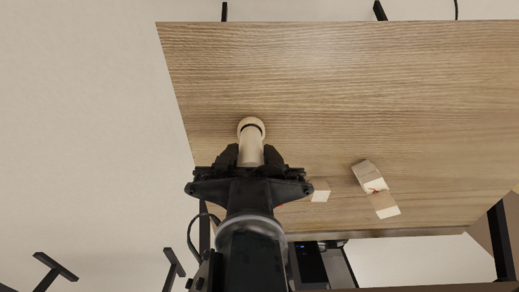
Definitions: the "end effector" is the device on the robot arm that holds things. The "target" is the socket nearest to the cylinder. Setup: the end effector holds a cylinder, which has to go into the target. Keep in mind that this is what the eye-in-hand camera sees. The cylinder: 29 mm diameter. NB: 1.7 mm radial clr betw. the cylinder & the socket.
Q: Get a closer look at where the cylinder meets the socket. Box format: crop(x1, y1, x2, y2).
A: crop(210, 80, 310, 180)
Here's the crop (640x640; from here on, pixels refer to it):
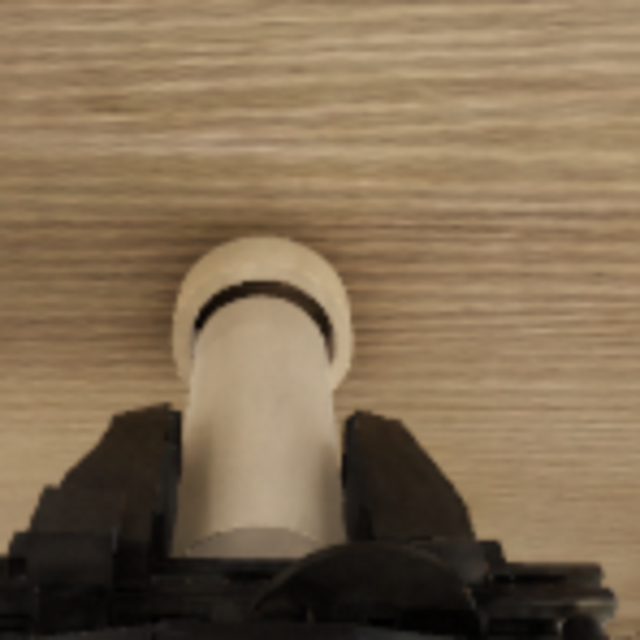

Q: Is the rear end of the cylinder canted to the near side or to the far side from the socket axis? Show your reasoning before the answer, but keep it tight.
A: Leading end at [260, 356]
50 mm back along its center line: [260, 470]
If it were straight, that would be at [257, 491]
The difference has a component of 20.7 px to the near side
At about 4.39 px/mm, that's 20.7 / 4.39 = 4.7 mm
Its rear end leans asin(4.7 / 50) = 5° that way, so its leading end points to the far side
=> Near side
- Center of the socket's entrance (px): [262, 345]
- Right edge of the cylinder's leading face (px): [326, 358]
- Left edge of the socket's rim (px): [189, 344]
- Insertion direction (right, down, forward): [-0.03, -0.55, 0.83]
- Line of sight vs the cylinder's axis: 25 deg
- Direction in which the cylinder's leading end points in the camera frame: [-0.04, -0.47, 0.88]
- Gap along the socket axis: 4.9 mm
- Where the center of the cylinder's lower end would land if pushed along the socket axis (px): [261, 345]
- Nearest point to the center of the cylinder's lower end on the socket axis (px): [262, 356]
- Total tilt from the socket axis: 5 deg
